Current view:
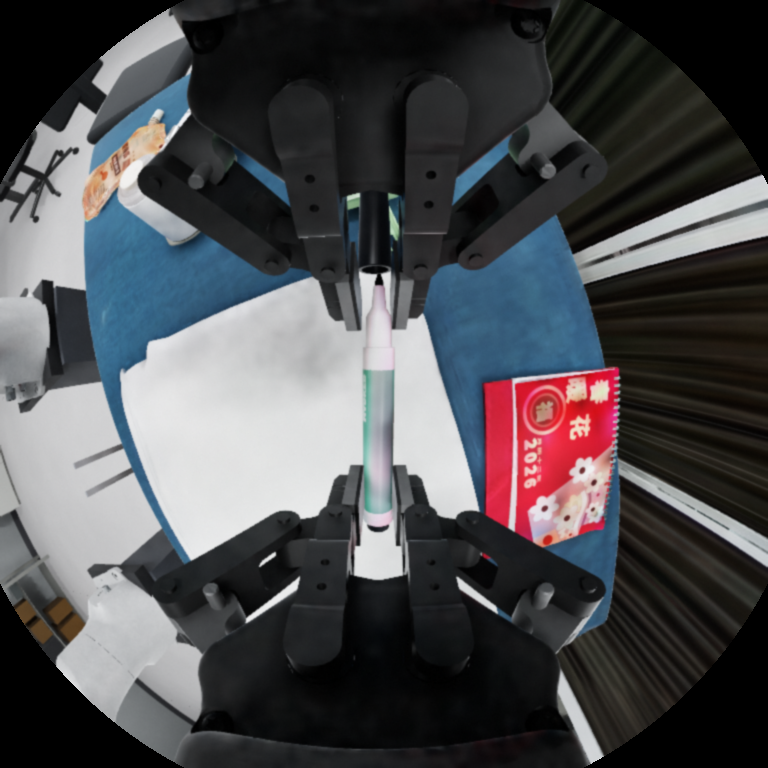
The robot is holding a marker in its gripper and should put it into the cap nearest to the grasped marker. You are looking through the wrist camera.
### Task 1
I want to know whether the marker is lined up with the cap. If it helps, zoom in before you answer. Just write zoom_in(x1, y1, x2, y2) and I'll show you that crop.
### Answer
zoom_in(320, 220, 420, 320)
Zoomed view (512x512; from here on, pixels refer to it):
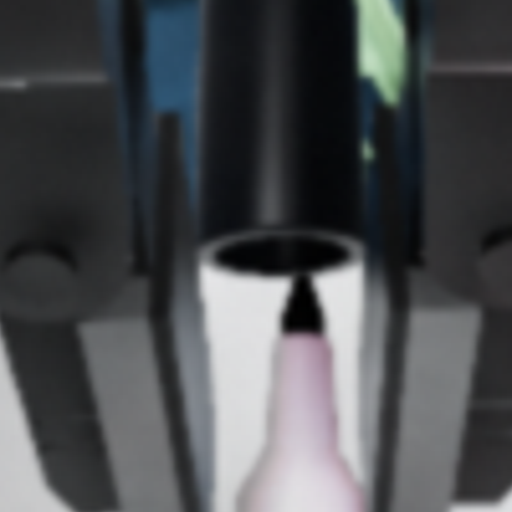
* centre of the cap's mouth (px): (282, 255)
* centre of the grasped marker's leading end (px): (303, 276)
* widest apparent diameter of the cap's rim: 138 px
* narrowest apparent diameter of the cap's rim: 39 px
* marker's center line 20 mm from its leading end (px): (301, 494)
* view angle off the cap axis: 73°
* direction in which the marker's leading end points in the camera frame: [0.01, -0.99, -0.14]
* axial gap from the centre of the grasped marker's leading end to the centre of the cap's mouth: 2.0 mm
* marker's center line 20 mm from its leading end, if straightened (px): (307, 492)
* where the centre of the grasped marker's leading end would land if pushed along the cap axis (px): (302, 255)
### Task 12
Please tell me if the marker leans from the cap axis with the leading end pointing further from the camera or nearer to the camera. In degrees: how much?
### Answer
nearer, 3°
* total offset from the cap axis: 1.8 mm
